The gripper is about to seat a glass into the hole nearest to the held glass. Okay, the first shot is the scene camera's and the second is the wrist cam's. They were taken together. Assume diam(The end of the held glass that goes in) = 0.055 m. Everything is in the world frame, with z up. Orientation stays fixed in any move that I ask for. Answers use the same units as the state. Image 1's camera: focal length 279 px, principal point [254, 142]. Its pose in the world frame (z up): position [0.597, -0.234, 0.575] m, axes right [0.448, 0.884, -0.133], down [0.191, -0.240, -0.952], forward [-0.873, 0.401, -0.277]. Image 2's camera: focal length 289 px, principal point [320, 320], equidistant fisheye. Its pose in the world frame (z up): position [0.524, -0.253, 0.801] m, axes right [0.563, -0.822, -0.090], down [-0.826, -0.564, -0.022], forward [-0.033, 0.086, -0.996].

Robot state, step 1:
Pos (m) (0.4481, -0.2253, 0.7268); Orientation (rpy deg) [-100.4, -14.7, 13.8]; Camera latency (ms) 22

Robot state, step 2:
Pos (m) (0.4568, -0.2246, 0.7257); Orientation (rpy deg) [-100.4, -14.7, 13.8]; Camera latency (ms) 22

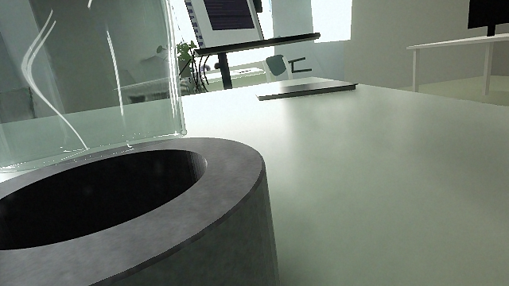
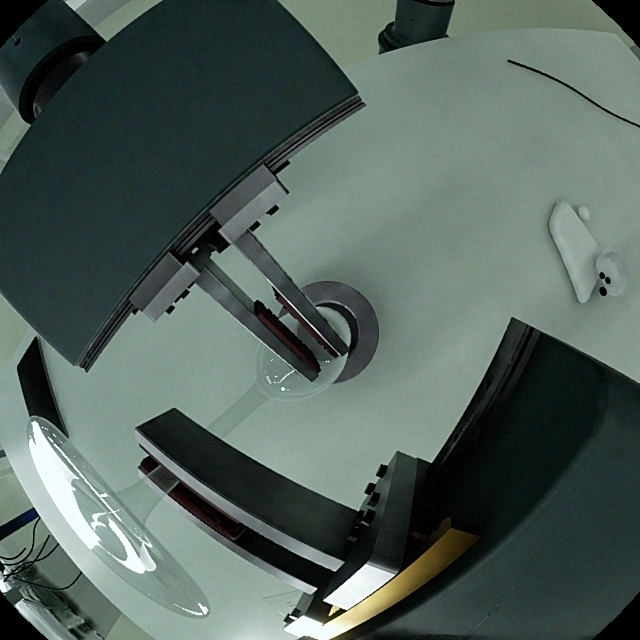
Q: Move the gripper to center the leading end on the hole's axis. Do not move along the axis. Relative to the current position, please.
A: (0.0031, -0.0015, 0.0000)
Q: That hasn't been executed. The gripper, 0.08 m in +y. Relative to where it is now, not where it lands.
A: (0.0000, 0.0800, 0.0000)
